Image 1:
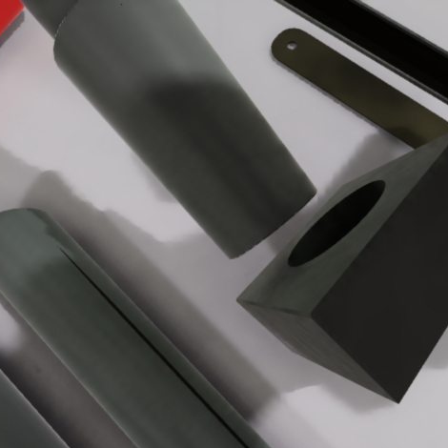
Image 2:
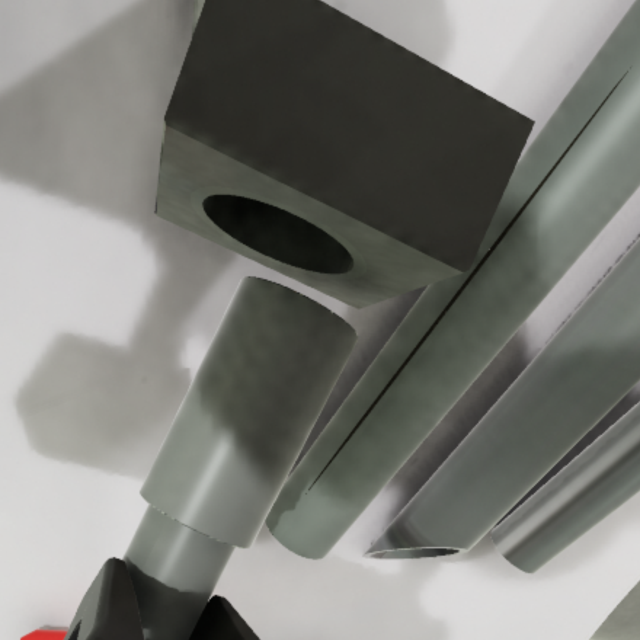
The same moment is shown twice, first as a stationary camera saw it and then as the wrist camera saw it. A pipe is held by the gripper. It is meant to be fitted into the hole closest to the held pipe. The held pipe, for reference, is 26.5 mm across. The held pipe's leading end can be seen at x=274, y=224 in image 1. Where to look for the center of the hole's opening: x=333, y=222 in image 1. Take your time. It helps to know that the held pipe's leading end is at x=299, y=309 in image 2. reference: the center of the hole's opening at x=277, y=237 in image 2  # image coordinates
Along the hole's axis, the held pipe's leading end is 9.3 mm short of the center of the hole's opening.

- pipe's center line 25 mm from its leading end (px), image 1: x=200, y=134
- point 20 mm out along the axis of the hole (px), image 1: x=277, y=156
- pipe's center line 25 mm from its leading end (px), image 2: x=243, y=422
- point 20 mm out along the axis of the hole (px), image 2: x=238, y=339
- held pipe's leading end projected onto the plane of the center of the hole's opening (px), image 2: x=318, y=264
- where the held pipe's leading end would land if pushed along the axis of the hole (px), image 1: x=299, y=252
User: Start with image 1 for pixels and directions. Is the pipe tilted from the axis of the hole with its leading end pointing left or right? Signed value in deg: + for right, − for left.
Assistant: -4.0
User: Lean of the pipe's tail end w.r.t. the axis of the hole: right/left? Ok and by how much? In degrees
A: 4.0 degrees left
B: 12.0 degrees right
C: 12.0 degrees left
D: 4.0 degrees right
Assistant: D
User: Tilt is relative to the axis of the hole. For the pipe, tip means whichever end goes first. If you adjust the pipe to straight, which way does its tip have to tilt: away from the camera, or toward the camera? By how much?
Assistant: Away from the camera, 2.3 degrees
